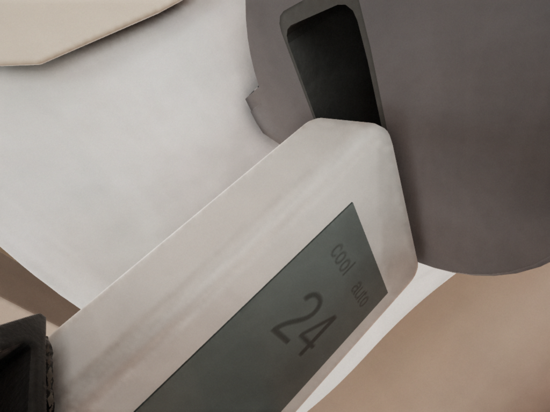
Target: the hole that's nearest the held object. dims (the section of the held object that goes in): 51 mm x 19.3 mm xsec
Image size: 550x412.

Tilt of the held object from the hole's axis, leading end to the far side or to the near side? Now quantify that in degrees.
Far side, 1.1°
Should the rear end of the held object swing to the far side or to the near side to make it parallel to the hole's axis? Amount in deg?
Far side, 1.1°
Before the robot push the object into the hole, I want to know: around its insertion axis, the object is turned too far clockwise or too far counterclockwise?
Too far clockwise
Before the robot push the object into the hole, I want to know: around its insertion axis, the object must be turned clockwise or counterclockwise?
Counterclockwise
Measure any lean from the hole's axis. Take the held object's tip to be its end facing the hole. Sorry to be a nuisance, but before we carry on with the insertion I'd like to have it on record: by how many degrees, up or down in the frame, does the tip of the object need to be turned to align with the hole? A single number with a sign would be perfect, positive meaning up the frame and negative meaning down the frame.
-4.5°
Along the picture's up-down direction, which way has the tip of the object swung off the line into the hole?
Upward
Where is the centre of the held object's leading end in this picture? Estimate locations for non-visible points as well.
x=378, y=198
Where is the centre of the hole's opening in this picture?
x=348, y=136
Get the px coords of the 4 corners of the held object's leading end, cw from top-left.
x=323, y=114, x=394, y=120, x=422, y=267, x=370, y=238
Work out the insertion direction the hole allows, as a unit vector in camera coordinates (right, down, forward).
[0.79, -0.60, 0.17]
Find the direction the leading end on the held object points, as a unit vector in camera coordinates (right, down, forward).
[0.73, -0.65, 0.19]
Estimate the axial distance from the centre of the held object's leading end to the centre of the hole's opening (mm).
5 mm
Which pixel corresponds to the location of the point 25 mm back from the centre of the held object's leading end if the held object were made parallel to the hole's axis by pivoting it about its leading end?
x=302, y=260
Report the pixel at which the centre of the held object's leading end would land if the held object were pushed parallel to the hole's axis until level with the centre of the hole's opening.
x=391, y=187
